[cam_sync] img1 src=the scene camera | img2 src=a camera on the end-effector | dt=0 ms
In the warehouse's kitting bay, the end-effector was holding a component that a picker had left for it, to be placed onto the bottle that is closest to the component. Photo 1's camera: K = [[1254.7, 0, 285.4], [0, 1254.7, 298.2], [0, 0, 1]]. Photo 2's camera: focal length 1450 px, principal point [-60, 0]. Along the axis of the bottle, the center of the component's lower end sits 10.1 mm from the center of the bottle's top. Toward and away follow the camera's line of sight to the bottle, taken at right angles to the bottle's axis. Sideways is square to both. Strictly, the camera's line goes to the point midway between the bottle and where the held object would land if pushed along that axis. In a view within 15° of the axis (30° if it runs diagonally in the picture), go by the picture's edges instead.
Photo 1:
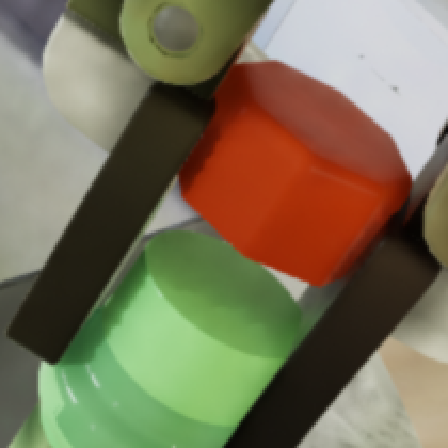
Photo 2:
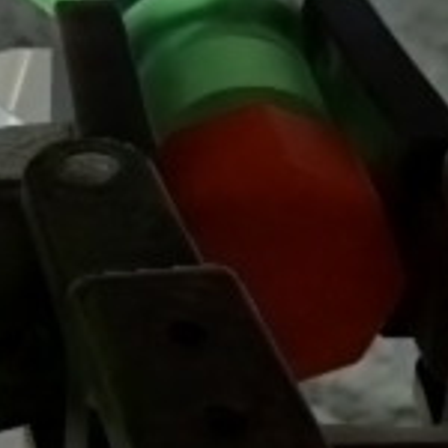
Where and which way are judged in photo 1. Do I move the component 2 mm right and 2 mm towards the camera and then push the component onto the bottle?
Yes. It's already straight, so go ahead.
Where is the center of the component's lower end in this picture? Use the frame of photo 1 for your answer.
[264, 212]
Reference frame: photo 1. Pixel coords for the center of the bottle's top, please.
[228, 291]
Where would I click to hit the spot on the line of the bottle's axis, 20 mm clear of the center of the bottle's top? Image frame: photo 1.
[319, 158]
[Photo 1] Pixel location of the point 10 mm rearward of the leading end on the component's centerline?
[311, 144]
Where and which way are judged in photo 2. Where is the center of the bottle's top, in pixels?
[244, 176]
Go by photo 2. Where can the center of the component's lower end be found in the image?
[250, 212]
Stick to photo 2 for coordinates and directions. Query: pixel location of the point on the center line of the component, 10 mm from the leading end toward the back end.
[272, 269]
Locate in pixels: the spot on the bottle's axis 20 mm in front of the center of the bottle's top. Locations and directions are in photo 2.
[286, 286]
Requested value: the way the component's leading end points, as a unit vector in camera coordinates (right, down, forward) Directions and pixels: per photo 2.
[-0.01, -0.40, 0.92]
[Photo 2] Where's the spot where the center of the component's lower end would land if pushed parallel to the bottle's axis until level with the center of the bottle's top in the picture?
[231, 160]
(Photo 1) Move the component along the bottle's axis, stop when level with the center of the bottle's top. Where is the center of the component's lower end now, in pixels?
[221, 277]
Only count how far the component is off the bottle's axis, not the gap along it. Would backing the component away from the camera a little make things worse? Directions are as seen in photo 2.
No
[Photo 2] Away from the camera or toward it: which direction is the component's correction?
Away from the camera.
